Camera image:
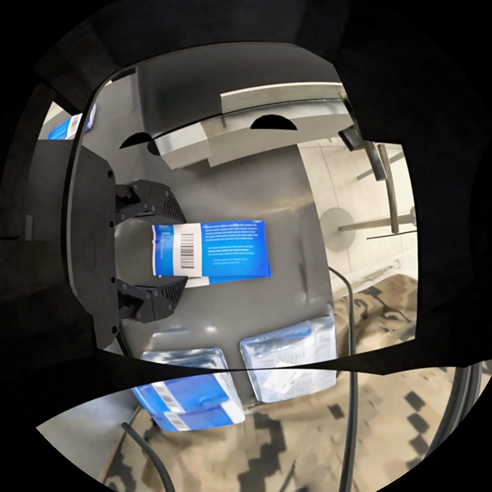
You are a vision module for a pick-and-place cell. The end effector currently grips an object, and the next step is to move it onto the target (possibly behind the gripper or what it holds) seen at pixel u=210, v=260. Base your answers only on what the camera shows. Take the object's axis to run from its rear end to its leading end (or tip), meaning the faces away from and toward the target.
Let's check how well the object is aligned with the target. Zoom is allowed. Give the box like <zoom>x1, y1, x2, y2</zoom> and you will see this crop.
<zoom>80, 110, 330, 360</zoom>
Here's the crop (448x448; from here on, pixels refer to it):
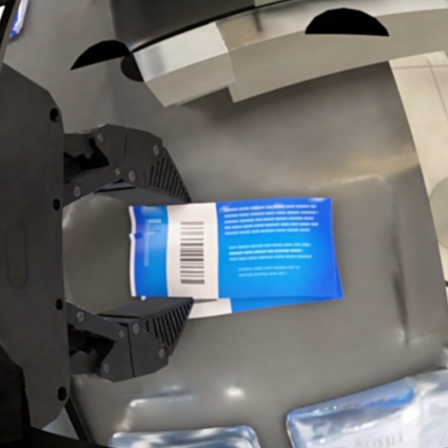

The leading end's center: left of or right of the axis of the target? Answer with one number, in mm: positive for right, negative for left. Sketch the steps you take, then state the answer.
Leading end at [225, 256], target at [234, 269]
Gap along the axis ≈ 4.3 mm
Pushed straight on, it lands at [226, 255]
Its miss has a component of 7.7 px left
Scale that way ≈ 1.65 px/mm
Offset = 7.7 / 1.65 = 4.7 mm
So: -4.7

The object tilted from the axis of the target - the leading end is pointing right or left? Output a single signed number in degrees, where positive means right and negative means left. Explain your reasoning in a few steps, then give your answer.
Leading end at [225, 256]
10 mm back along its center line: [221, 256]
If it were straight, that would be at [222, 256]
The difference has a component of 1.4 px left
At about 1.76 px/mm, that's 1.4 / 1.76 = 0.8 mm
Its rear end leans asin(0.8 / 10) = 5° that way, so its leading end points right
So: 5

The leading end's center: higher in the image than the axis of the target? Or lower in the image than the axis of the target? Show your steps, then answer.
Leading end at [225, 256], target at [234, 269]
Gap along the axis ≈ 4.3 mm
Pushed straight on, it lands at [226, 255]
Its miss has a component of 13.5 px up in the image
Scale that way ≈ 1.67 px/mm
Offset = 13.5 / 1.67 = 8.1 mm
So: Higher

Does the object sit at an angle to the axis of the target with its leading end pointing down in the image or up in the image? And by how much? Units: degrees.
0°
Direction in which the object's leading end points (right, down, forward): [0.03, 0.00, 1.00]
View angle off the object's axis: 14°
